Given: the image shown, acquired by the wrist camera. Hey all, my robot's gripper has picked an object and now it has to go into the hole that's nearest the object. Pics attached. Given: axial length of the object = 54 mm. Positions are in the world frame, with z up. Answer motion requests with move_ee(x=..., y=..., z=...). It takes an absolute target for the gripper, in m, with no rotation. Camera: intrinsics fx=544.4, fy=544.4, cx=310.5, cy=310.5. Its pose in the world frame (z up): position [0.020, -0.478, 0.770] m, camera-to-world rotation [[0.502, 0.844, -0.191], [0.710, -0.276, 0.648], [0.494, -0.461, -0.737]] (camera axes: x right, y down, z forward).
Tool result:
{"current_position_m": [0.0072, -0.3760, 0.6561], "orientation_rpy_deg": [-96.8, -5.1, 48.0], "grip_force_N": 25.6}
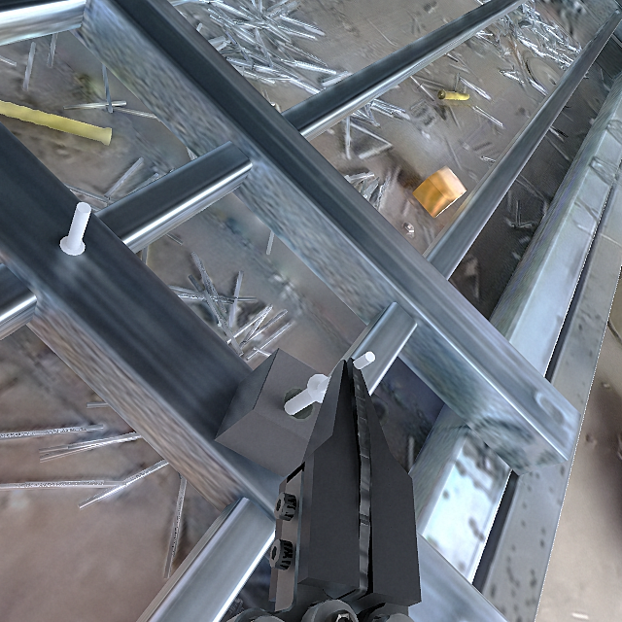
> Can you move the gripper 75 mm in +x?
move_ee(x=0.0822, y=-0.3760, z=0.6561)

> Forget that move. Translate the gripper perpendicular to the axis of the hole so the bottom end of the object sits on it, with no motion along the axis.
move_ee(x=0.0071, y=-0.3713, z=0.6561)
